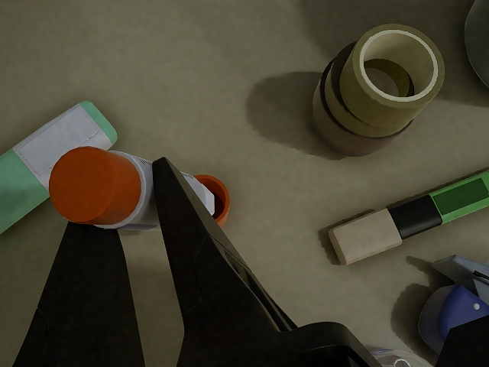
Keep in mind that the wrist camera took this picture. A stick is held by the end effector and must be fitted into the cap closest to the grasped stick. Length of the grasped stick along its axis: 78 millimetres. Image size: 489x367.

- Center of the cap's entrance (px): [202, 200]
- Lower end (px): [194, 204]
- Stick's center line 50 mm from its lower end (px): [134, 194]
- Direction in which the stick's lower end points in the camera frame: [0.25, 0.10, 0.96]
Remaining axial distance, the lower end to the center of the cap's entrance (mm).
Unclear when looking along the axis: probably 2 to 23 mm. A look from the side would help.
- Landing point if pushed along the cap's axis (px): [194, 208]
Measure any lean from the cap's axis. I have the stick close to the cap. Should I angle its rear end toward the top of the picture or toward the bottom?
Top
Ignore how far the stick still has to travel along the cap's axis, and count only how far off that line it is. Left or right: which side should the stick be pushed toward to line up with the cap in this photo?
right
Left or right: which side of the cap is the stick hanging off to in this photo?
left
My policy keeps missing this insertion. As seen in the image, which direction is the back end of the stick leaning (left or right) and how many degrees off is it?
Left, 18.3 degrees
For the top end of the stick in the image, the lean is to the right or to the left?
left
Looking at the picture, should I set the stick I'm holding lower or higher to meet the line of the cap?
higher
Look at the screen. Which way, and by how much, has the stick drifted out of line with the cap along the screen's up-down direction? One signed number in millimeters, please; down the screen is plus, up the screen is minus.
+3.2 mm
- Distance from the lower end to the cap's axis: 4.4 mm
